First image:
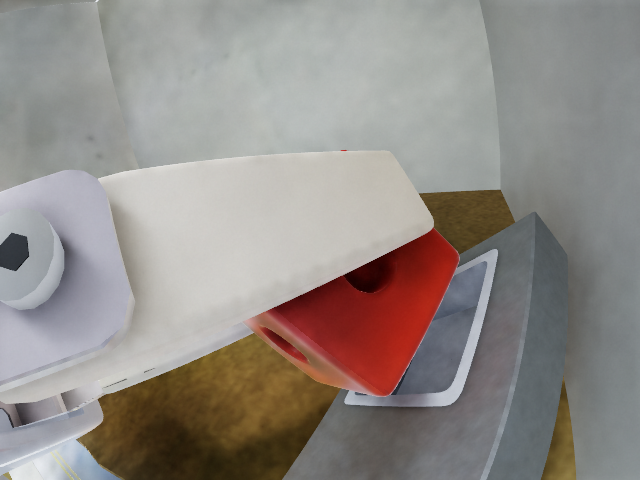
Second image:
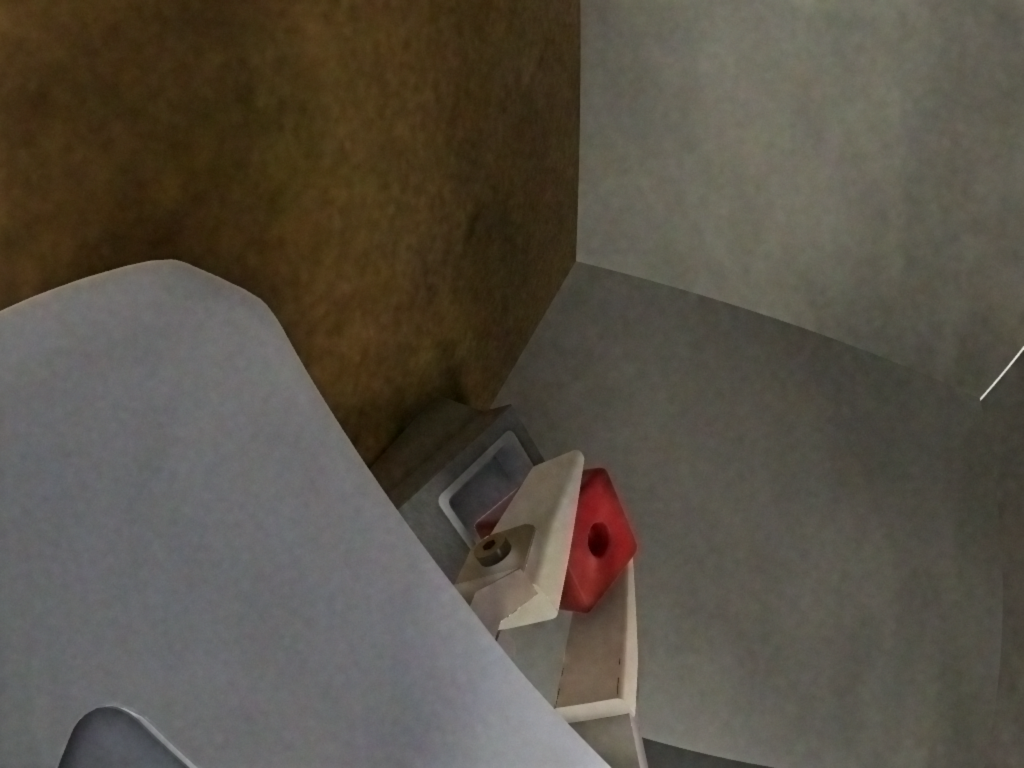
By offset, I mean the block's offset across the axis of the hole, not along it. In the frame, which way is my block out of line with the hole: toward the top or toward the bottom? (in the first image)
bottom

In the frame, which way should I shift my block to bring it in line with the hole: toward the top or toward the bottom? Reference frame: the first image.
top

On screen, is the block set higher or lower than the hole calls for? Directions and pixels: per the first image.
lower

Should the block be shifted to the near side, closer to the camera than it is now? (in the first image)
No

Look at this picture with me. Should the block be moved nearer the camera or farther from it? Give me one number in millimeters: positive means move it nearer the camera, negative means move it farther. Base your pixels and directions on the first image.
-10 mm

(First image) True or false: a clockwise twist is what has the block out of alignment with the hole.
True

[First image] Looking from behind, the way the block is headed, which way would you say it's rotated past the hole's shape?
Clockwise.

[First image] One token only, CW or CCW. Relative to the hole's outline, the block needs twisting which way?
CCW

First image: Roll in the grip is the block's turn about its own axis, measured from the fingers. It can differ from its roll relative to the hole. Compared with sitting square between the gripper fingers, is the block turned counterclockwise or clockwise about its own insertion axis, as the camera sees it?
Clockwise

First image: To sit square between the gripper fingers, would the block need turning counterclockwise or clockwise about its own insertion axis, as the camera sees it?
Counterclockwise
